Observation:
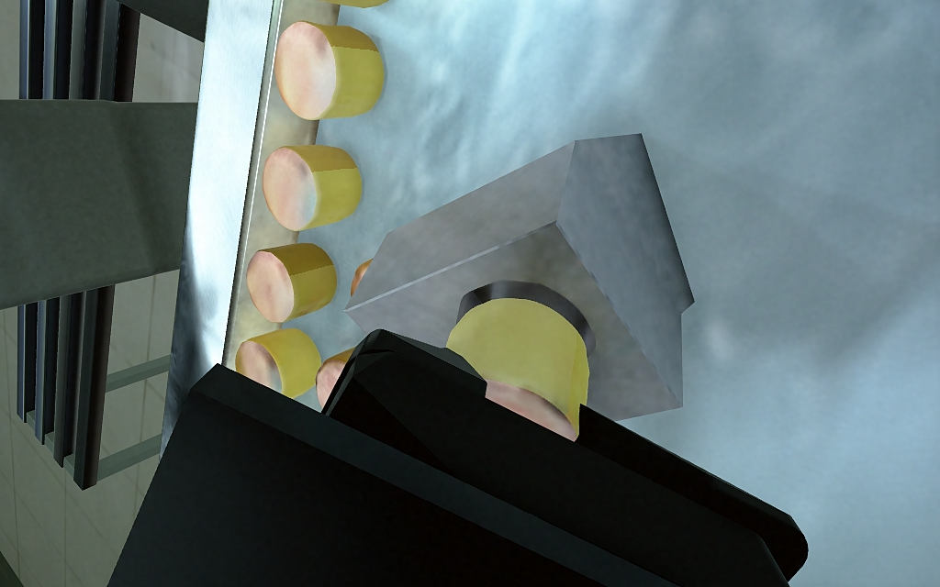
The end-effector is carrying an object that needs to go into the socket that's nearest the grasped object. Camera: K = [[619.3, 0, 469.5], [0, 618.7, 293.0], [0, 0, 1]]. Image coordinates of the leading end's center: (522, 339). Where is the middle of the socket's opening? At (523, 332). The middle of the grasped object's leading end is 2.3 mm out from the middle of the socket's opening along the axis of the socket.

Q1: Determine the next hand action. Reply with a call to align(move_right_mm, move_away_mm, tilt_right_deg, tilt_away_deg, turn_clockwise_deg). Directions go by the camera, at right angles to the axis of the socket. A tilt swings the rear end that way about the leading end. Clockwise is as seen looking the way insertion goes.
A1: align(0.1, -0.4, 0, 1, 0)
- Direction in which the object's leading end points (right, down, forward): [0.24, -0.65, 0.73]
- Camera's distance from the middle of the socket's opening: 17.7 cm
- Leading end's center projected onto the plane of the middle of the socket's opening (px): (523, 333)
